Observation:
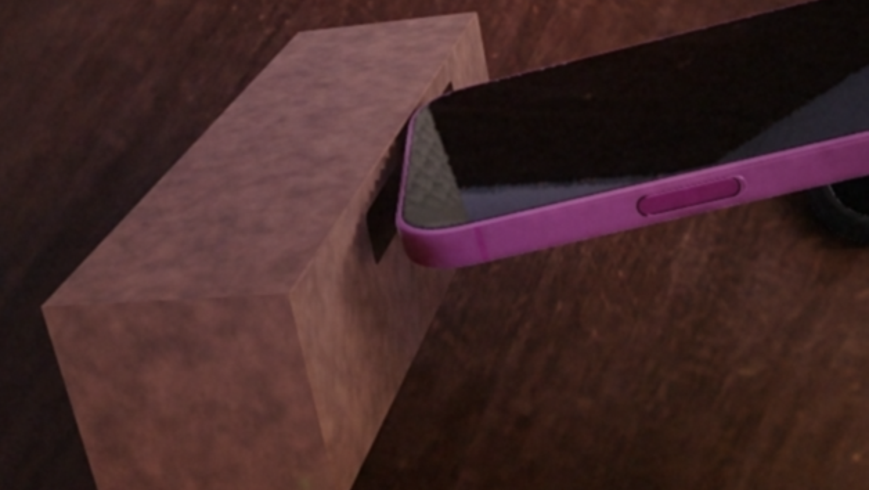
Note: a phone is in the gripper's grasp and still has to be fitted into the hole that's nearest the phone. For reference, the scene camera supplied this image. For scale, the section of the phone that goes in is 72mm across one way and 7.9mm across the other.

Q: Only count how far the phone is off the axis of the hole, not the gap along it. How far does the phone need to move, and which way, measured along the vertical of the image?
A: 3.4 mm toward the top
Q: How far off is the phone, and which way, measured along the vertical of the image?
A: 3.4 mm toward the bottom
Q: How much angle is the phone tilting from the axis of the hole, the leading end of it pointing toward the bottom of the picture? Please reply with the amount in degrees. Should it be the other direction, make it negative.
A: 9
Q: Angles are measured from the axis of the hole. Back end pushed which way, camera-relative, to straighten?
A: Toward the camera.
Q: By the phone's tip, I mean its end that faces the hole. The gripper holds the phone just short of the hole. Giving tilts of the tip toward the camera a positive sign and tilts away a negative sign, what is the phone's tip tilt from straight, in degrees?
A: +8°
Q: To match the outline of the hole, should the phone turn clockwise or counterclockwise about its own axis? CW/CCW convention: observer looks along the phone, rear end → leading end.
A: Clockwise
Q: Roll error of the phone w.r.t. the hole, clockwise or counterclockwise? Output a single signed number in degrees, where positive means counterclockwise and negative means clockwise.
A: 2
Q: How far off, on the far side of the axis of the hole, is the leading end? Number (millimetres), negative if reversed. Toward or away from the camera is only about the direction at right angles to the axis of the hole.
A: -28.2
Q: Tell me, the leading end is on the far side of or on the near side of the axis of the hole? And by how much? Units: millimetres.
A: Near side, 28.2 mm
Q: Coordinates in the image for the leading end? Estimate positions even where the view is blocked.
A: (406, 182)
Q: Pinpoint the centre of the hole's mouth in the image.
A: (417, 164)
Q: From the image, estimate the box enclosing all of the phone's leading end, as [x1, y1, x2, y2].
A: [391, 110, 418, 265]
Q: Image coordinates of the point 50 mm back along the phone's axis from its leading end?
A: (657, 122)
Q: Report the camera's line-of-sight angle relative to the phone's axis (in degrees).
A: 81°
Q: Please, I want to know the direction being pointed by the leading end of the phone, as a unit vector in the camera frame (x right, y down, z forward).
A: [-0.95, 0.22, 0.21]
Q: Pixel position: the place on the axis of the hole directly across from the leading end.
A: (444, 162)
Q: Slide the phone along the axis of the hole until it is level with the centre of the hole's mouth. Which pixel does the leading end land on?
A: (377, 184)
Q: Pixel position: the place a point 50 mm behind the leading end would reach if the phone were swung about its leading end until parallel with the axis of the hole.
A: (660, 162)
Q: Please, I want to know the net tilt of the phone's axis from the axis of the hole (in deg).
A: 12°
